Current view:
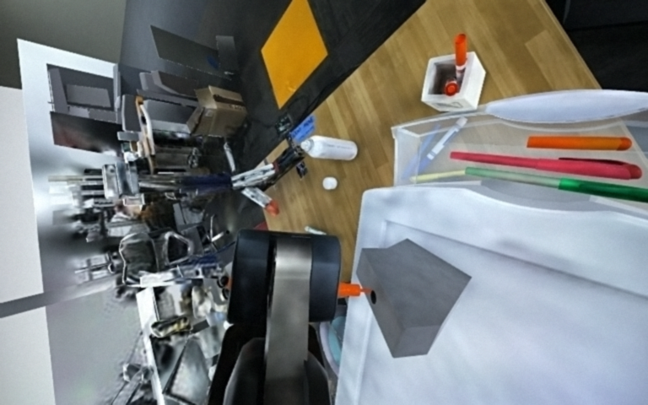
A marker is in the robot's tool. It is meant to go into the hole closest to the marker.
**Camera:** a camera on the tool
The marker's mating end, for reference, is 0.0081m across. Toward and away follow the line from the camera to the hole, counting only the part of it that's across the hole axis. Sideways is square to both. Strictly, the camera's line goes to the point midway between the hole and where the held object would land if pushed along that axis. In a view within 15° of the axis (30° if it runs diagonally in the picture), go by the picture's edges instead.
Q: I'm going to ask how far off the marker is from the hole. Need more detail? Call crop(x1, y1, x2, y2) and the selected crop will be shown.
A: crop(320, 260, 420, 360)
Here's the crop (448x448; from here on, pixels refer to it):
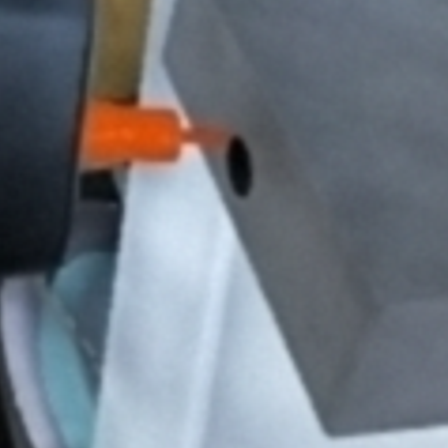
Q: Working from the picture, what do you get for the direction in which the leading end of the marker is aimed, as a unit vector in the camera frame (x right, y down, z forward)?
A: [0.98, 0.12, 0.17]
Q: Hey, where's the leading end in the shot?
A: (229, 139)
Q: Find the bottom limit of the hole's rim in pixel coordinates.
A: (242, 198)
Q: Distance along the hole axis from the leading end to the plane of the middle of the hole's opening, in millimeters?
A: 1.2 mm
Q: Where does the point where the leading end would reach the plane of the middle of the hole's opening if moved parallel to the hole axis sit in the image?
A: (236, 138)
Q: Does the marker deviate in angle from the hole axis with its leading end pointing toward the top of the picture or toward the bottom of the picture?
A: Down
